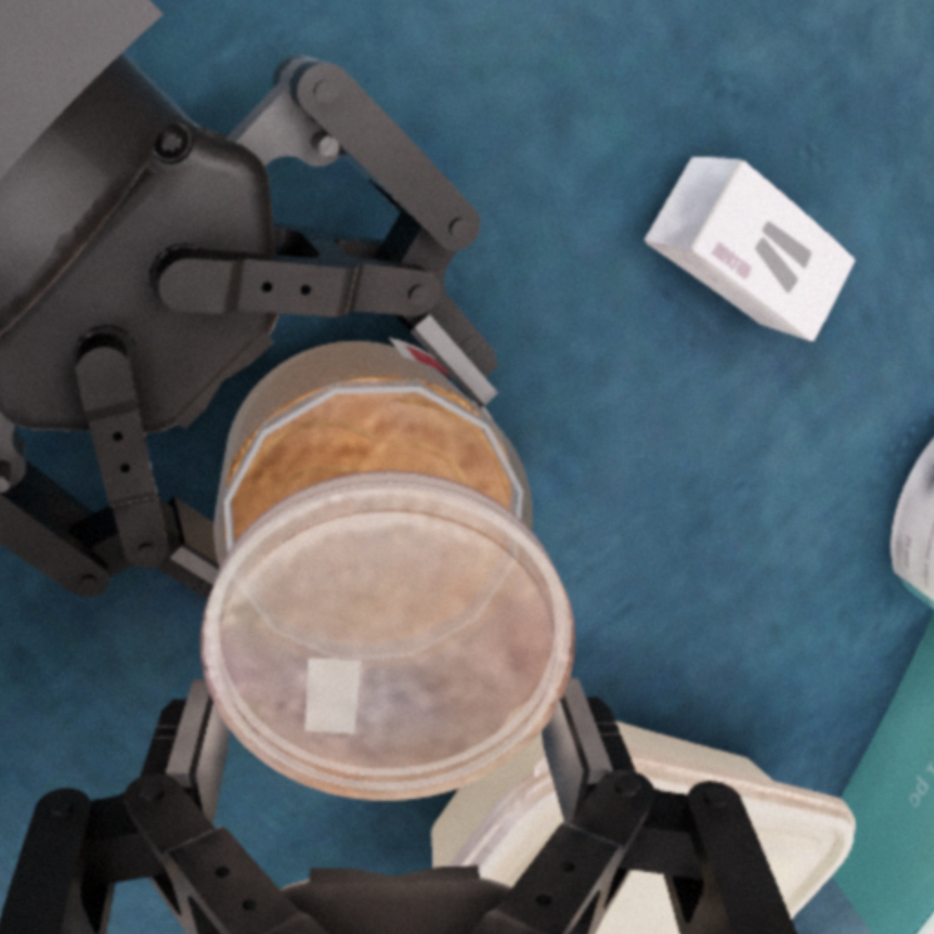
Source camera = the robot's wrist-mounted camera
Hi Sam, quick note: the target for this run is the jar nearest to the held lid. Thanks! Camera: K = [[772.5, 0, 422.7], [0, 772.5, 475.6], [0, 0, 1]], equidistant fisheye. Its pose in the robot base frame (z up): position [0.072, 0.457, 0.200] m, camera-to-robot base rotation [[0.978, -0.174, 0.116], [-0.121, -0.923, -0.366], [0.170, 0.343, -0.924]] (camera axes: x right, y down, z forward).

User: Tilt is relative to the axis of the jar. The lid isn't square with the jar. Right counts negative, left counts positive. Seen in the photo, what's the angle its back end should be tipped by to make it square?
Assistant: -6°
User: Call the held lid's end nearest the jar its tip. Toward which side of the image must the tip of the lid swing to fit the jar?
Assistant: Left
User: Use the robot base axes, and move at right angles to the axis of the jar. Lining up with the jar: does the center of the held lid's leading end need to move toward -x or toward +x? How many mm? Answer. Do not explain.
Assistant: 2.7 mm +x
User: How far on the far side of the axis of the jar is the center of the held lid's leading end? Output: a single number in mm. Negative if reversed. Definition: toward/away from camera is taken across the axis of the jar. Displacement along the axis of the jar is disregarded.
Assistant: 16.9
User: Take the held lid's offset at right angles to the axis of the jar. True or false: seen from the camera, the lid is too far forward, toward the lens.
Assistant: False
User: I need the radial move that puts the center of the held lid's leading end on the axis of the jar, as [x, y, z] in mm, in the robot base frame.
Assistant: [2.7, 17.1, 0.0]
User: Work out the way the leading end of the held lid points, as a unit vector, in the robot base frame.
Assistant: [0.11, -0.01, -0.99]
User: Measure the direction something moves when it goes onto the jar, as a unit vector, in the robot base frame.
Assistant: [0.00, 0.00, -1.00]
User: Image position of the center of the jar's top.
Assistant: [376, 533]
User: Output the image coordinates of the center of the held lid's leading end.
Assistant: [387, 639]
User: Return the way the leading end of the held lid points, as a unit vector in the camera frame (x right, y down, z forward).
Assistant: [-0.06, -0.35, 0.93]
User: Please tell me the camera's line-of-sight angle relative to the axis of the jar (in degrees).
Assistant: 25
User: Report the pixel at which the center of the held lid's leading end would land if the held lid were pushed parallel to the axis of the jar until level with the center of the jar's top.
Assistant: [376, 592]
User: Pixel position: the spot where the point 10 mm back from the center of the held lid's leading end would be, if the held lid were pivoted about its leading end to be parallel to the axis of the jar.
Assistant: [393, 662]
